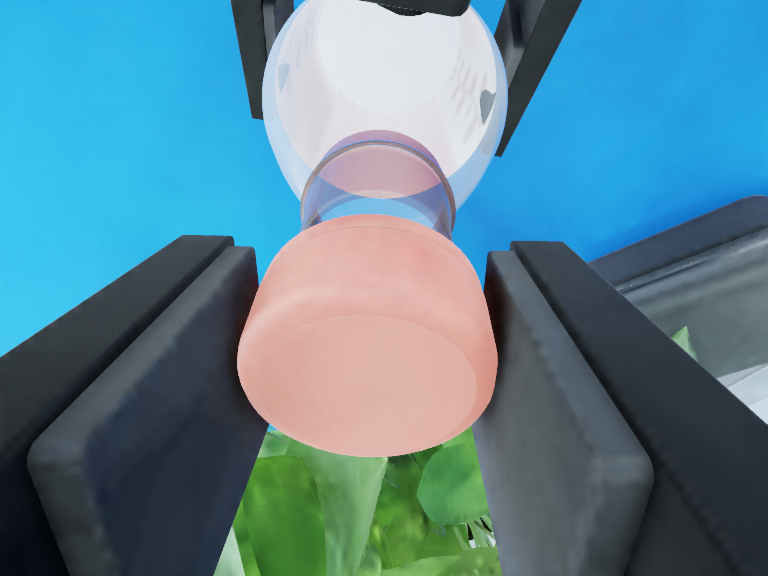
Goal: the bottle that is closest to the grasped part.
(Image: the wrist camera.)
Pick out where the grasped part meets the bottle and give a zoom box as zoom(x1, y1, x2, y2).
zoom(200, 60, 580, 440)
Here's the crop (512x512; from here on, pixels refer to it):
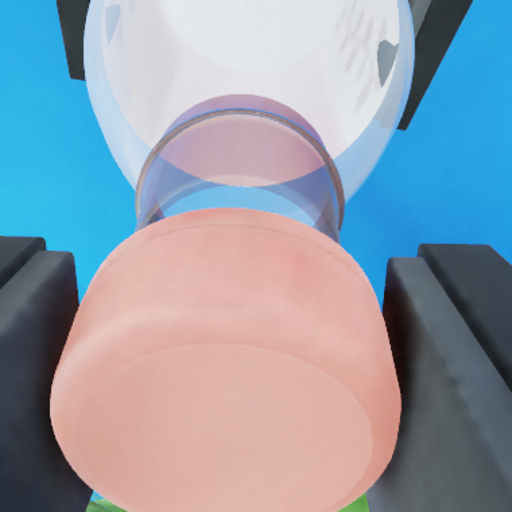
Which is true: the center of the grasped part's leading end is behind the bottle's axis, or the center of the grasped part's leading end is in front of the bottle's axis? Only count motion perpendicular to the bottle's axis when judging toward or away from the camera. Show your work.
Leading end at (232, 331), bottle at (235, 269)
Gap along the axis ≈ 13.4 mm
Pushed straight on, it lands at (237, 257)
Its miss has a component of 12.5 px toward the viewer
Scale that way ≈ 6.96 px/mm
Offset = 12.5 / 6.96 = 1.8 mm
So: In front
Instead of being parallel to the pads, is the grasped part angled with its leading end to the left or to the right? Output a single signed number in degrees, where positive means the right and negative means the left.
0
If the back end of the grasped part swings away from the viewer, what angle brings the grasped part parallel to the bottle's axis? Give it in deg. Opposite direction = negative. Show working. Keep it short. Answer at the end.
Leading end at (232, 331)
10 mm back along its center line: (227, 405)
If it were straight, that would be at (227, 404)
The difference has a component of 1.8 px away from the viewer
At about 7.72 px/mm, that's 1.8 / 7.72 = 0.2 mm
Its back end leans asin(0.2 / 10) = 1° that way, so its leading end points toward the viewer
So: -1
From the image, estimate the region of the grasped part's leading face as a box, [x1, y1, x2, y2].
[85, 203, 379, 426]
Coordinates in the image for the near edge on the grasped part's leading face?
(241, 203)
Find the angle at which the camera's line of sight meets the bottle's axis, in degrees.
35°
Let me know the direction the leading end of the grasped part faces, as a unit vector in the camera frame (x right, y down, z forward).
[0.02, -0.64, 0.77]
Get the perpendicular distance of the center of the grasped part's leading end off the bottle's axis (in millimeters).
1.8 mm
